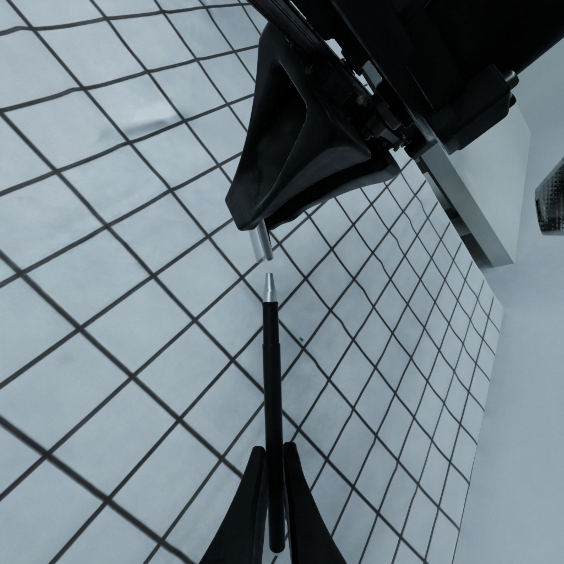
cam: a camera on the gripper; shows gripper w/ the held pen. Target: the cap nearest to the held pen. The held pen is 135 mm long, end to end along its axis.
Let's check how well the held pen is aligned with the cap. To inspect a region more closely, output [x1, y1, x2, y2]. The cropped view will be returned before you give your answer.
[200, 230, 300, 330]
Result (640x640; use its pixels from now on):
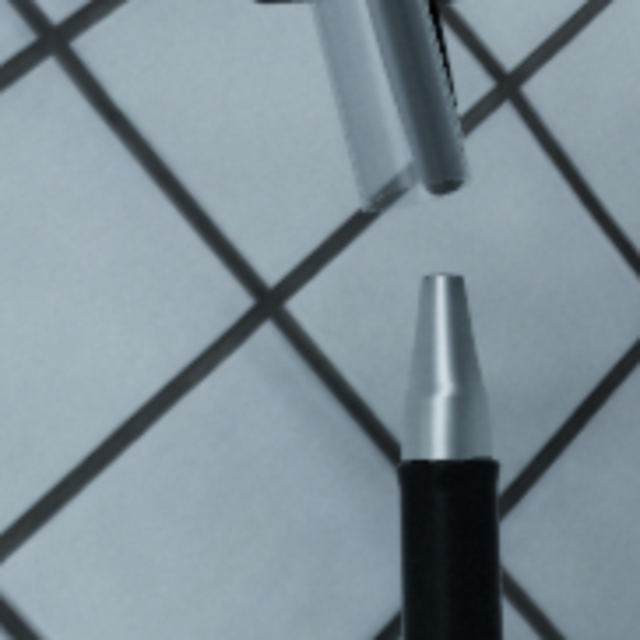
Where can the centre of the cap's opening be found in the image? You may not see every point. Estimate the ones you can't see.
(417, 195)
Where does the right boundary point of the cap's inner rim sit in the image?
(469, 181)
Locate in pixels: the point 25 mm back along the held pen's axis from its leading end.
(451, 581)
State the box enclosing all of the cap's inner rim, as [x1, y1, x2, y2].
[365, 179, 469, 210]
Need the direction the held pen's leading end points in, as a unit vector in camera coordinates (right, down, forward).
[-0.03, -1.00, 0.09]
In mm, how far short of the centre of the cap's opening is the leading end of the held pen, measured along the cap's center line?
7.3 mm
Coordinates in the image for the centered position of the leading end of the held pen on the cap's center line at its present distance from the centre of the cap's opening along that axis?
(439, 279)
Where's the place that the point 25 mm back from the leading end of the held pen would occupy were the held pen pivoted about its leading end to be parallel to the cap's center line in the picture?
(518, 571)
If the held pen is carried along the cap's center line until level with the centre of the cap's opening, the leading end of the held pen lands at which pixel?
(420, 189)
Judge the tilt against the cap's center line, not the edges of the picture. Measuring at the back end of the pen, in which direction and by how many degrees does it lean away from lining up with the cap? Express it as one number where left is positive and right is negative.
+12.8°
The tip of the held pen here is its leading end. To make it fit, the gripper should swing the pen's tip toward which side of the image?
Left
